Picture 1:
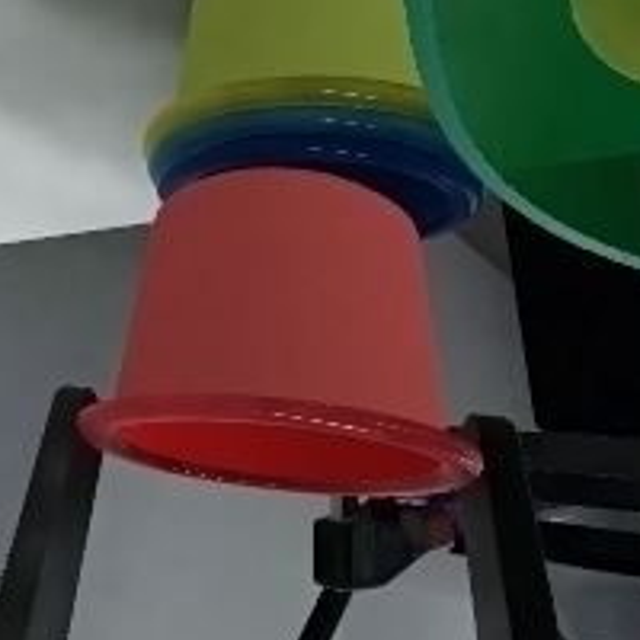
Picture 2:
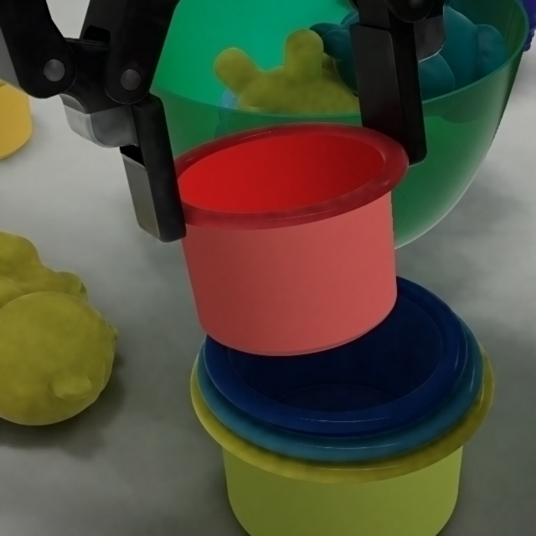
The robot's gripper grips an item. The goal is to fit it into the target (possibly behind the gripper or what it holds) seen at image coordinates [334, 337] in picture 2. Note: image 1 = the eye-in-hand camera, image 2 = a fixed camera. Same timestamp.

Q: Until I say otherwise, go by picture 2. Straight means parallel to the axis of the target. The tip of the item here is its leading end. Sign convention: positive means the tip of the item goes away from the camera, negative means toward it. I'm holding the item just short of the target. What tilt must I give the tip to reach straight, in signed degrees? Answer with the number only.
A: 8

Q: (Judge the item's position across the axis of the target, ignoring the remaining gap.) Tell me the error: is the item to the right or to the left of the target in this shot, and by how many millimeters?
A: To the left, 10 millimeters

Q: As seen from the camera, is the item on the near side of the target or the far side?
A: far

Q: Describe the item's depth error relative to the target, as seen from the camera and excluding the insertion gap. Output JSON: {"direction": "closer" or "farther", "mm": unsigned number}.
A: {"direction": "farther", "mm": 4}

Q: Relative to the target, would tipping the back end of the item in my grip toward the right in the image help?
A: Yes

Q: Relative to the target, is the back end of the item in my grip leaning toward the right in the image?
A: No

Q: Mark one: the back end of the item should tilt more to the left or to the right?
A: right
